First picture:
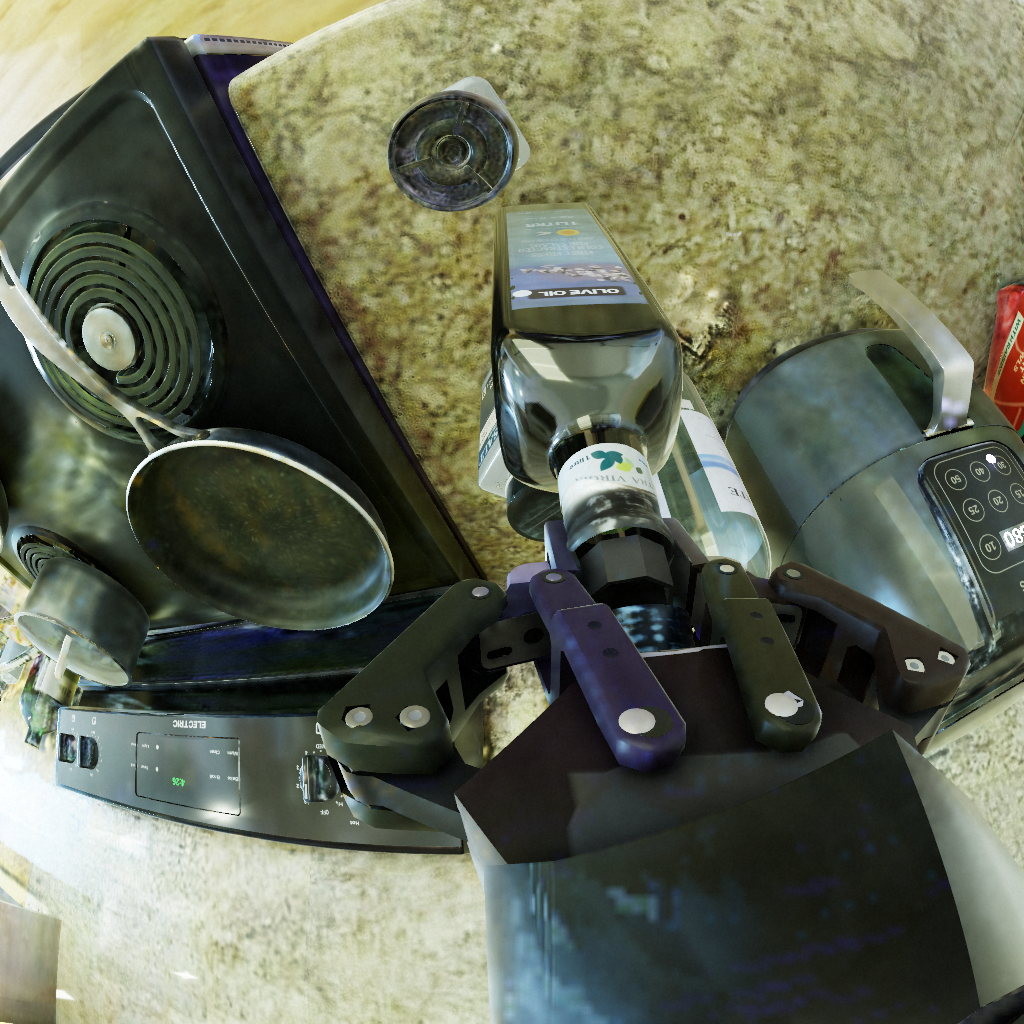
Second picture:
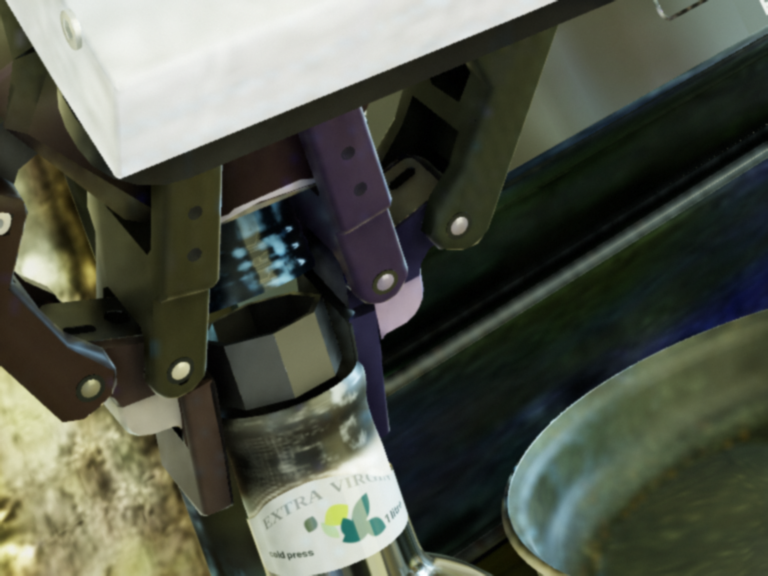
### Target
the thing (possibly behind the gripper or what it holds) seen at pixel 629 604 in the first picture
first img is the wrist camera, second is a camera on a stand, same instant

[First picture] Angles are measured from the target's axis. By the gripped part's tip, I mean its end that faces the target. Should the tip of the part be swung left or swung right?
It should be swung left.

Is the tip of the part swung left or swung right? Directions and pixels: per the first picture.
It's swung right.

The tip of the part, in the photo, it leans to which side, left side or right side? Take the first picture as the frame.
right

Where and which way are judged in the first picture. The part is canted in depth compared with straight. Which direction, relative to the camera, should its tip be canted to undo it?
Away from the camera

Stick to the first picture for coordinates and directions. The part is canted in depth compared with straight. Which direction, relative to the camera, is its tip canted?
Toward the camera

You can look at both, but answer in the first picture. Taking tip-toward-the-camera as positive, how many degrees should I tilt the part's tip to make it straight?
-9.5 degrees

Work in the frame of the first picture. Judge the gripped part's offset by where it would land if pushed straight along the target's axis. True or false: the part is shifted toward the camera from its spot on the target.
False

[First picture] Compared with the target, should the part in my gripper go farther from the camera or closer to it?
It should go closer to the camera.
